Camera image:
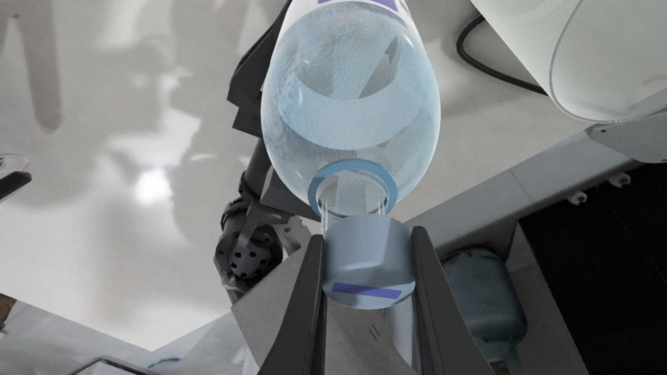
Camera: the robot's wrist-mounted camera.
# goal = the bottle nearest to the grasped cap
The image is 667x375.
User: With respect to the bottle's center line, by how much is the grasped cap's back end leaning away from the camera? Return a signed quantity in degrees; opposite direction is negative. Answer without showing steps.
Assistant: 5
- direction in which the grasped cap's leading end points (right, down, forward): [0.03, -0.73, 0.68]
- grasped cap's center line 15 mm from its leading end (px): (368, 282)
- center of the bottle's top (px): (353, 235)
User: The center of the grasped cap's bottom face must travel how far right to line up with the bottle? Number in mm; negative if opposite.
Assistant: -4.2
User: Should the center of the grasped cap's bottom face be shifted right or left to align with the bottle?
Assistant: left
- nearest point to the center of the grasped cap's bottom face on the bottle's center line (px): (353, 240)
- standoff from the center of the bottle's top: 2.0 mm
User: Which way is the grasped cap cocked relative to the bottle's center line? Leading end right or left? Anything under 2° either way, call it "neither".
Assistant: neither
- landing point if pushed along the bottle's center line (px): (366, 236)
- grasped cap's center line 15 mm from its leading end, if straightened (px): (369, 280)
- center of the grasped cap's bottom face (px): (366, 241)
